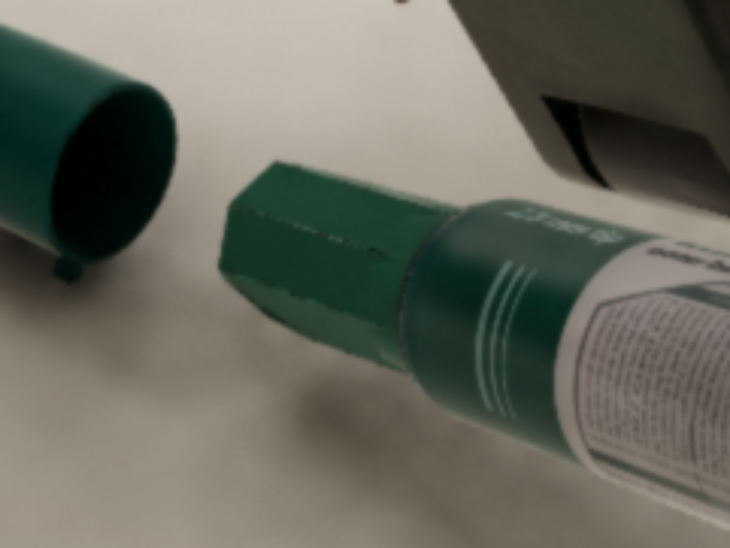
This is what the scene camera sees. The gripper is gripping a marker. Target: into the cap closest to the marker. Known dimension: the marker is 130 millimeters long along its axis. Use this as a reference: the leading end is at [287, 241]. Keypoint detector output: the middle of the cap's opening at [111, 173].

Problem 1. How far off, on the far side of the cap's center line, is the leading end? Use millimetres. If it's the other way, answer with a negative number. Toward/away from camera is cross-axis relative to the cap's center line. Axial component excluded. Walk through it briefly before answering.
Leading end at [287, 241], cap at [111, 173]
Gap along the axis ≈ 20.1 mm
Pushed straight in, it lands at [130, 166]
Its miss has a component of 13.7 px away from the camera
Scale that way ≈ 6.42 px/mm
Offset = 13.7 / 6.42 = 2.1 mm
=> 2.1
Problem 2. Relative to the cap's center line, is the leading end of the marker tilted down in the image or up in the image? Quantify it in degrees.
down, 4 degrees
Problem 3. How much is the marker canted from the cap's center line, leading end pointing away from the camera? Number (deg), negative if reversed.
18
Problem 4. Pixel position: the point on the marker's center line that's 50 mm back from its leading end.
[642, 358]
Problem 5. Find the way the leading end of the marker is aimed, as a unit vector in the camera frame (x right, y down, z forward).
[-0.59, -0.15, 0.79]
